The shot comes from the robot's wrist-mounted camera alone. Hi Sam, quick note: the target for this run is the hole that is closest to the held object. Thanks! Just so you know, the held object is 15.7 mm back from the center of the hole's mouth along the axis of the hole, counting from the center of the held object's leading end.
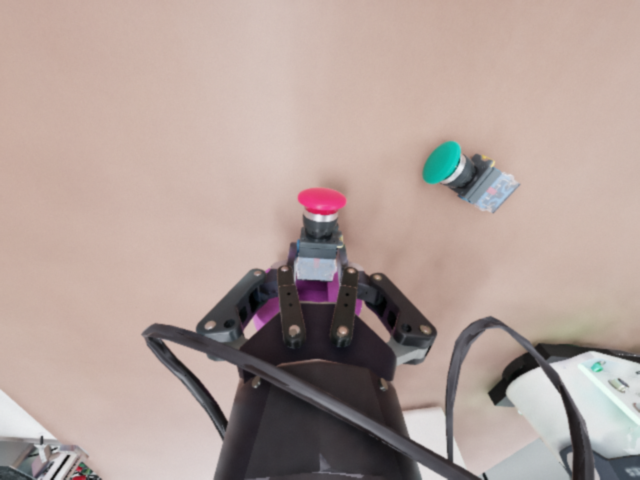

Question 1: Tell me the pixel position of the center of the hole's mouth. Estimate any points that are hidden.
(307, 290)

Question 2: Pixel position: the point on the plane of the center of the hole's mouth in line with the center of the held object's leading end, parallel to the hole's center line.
(313, 284)

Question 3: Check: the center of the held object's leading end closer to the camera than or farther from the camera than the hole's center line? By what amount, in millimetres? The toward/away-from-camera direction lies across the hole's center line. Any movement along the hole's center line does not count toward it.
9 mm farther

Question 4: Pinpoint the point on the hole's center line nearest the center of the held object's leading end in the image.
(309, 278)

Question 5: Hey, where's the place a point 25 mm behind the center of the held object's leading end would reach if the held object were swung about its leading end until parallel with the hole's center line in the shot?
(317, 250)

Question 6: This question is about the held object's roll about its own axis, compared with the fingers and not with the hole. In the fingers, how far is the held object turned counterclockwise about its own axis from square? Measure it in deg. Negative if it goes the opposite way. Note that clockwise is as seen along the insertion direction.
0.7

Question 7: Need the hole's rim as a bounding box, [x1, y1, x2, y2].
[285, 278, 328, 304]

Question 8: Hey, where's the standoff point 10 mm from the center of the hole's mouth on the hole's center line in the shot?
(308, 282)

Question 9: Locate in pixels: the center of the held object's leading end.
(314, 272)

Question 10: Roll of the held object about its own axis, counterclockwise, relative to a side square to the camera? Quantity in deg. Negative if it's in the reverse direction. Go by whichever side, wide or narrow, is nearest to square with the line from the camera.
3.8

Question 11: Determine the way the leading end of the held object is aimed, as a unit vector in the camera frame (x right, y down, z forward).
[-0.09, 0.86, 0.51]

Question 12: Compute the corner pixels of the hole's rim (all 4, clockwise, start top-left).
(289, 278), (327, 281), (328, 304), (285, 301)

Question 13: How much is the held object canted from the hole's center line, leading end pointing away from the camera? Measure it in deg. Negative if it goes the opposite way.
-0.2

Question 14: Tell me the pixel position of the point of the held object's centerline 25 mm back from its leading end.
(316, 250)

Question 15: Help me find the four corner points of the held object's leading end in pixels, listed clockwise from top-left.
(298, 262), (330, 264), (332, 283), (296, 281)

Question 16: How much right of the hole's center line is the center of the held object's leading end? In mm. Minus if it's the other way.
4
